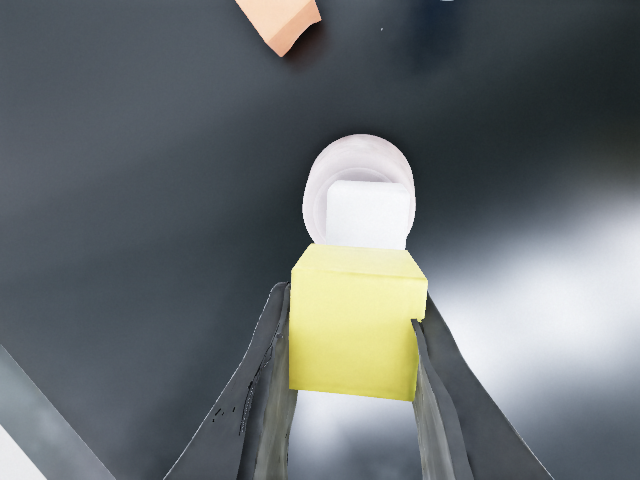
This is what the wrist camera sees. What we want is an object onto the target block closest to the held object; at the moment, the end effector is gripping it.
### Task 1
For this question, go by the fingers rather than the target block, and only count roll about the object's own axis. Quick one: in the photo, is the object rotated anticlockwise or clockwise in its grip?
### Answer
It's rotated clockwise in its grip.
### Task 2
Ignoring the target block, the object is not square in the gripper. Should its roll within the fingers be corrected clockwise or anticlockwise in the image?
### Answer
Anticlockwise
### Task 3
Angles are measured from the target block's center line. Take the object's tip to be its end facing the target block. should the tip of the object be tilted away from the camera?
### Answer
no
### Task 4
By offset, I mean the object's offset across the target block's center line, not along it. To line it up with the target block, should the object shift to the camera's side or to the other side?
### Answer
the camera's side
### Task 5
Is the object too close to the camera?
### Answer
No.
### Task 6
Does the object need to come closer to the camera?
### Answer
Yes.
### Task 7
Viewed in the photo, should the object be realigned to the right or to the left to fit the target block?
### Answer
Right
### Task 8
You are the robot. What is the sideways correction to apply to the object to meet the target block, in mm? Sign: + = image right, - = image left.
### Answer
+3.6 mm
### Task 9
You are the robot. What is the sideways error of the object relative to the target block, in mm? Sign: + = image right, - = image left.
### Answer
-3.6 mm
